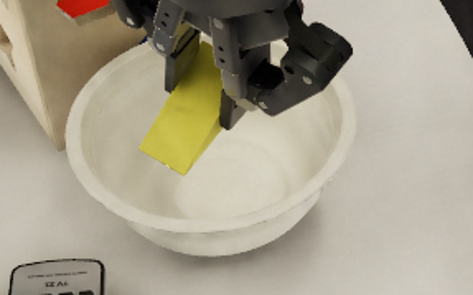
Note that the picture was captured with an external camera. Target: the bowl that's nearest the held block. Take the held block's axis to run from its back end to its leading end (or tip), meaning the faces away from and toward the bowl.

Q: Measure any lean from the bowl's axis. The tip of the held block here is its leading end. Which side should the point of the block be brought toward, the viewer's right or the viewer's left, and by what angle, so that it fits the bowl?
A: The viewer's left, 3°

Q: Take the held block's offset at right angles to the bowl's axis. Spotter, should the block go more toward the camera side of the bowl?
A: No

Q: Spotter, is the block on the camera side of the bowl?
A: Yes

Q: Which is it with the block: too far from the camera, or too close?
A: Too close to the camera, 9.4 mm.

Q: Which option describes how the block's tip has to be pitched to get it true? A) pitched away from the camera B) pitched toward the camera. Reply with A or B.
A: B

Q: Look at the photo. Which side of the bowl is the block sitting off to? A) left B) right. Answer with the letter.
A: A
